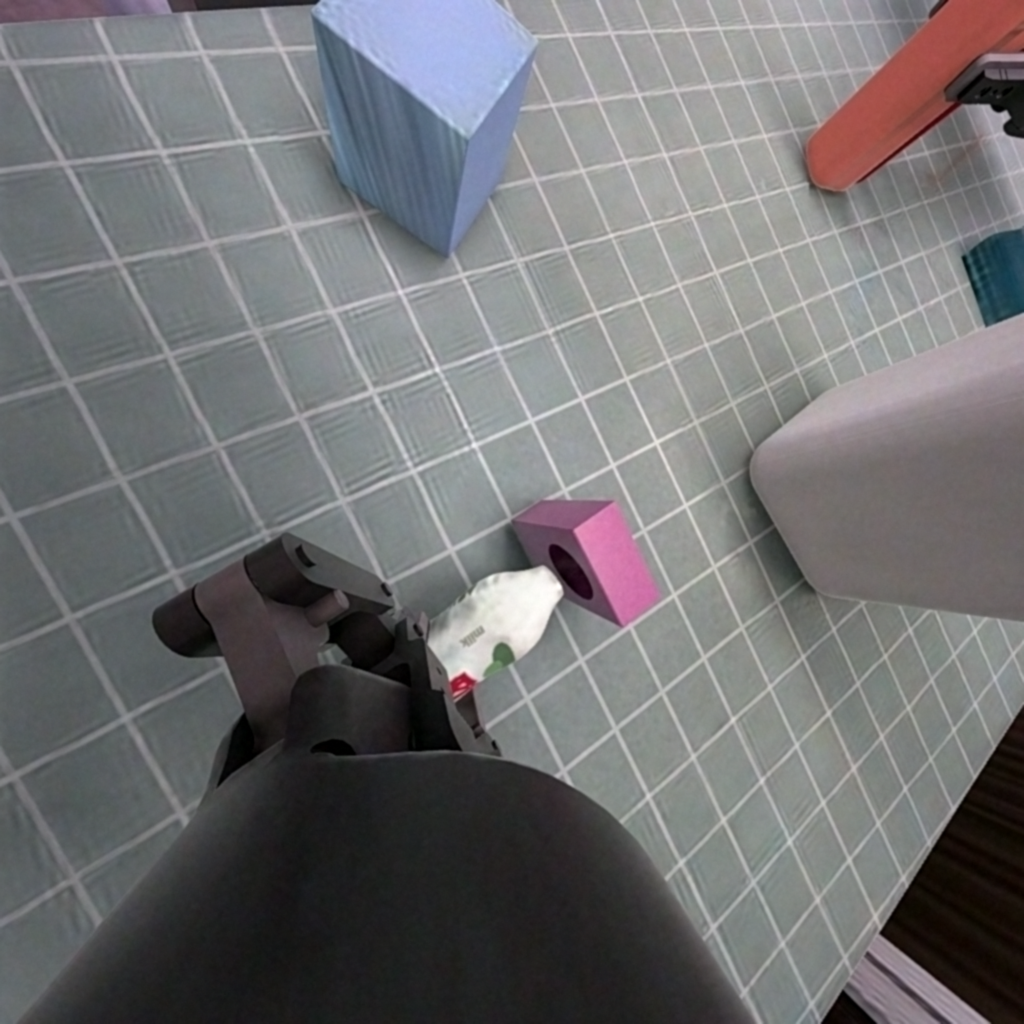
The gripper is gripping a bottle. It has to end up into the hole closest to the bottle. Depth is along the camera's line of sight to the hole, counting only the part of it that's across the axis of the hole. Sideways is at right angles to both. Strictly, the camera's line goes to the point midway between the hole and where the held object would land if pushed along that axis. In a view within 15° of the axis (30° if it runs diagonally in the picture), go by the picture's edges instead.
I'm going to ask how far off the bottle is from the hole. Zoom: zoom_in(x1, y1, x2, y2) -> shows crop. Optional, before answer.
zoom_in(430, 480, 640, 690)
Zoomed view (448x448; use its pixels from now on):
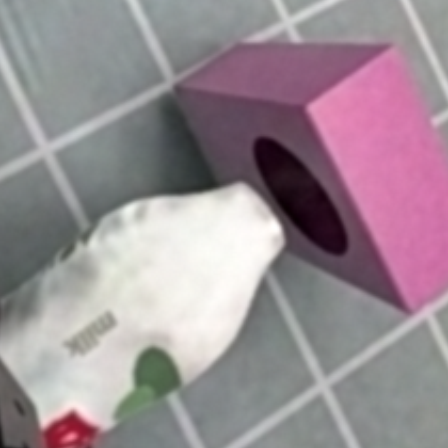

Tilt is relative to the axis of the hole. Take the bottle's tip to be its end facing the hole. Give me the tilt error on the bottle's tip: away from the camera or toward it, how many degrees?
Toward the camera, 4°

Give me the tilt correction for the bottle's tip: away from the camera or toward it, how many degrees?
Away from the camera, 4°

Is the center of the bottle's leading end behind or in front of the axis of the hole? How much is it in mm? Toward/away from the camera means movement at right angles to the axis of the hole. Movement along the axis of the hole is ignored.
Behind, 8 mm

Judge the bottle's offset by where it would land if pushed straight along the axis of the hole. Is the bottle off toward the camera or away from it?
away
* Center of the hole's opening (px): (298, 196)
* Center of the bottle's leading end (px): (263, 211)
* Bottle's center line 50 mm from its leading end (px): (77, 346)
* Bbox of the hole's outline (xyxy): [252, 135, 348, 256]
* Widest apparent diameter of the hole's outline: 146 px
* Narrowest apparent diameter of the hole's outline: 48 px
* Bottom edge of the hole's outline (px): (342, 255)
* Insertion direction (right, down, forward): [0.80, -0.52, 0.30]

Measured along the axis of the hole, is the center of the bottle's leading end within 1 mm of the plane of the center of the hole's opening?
No
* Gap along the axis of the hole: 6 mm
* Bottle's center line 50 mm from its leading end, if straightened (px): (78, 348)
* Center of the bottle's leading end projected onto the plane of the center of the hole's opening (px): (283, 196)
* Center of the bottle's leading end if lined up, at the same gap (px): (276, 212)
